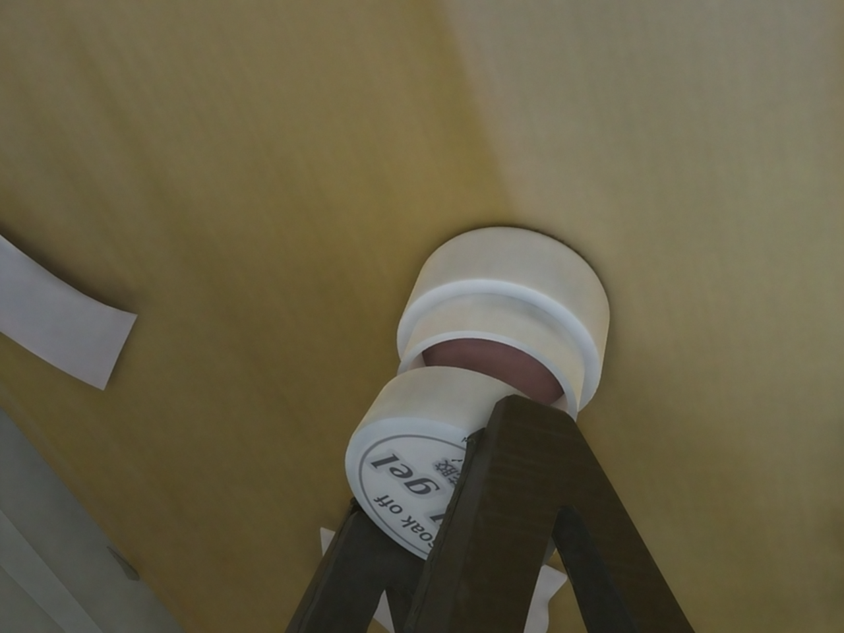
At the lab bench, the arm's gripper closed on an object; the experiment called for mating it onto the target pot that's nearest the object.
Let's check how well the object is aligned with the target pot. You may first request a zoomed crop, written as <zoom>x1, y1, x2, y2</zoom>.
<zoom>300, 250, 620, 570</zoom>
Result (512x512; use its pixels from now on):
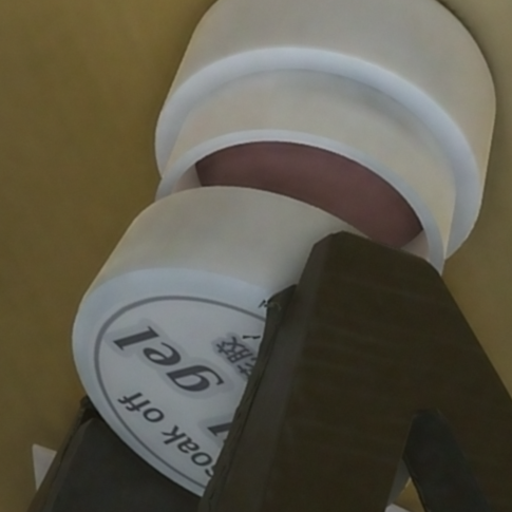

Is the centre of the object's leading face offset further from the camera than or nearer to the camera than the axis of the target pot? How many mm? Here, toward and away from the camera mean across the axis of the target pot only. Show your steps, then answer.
Leading end at (279, 320), target pot at (295, 240)
Gap along the axis ≈ 8.3 mm
Pushed straight on, it lands at (296, 258)
Its miss has a component of 16.6 px further from the camera
Scale that way ≈ 6.84 px/mm
Offset = 16.6 / 6.84 = 2.4 mm
Answer: further, 2.4 mm

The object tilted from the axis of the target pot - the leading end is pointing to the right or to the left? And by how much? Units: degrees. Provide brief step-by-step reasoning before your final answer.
Leading end at (279, 320)
10 mm back along its center line: (239, 398)
If it were straight, that would be at (255, 404)
The difference has a component of 17.7 px to the left
At about 11.14 px/mm, that's 17.7 / 11.14 = 1.6 mm
Its rear end leans asin(1.6 / 10) = 9° that way, so its leading end points to the right
Answer: right, 9°

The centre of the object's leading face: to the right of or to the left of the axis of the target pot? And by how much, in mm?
right, 0.6 mm

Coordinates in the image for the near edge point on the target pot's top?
(325, 136)

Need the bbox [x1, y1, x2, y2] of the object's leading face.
[119, 184, 451, 443]

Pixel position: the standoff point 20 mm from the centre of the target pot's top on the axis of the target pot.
(250, 401)

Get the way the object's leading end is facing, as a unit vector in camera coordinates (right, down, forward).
[0.40, -0.60, 0.69]
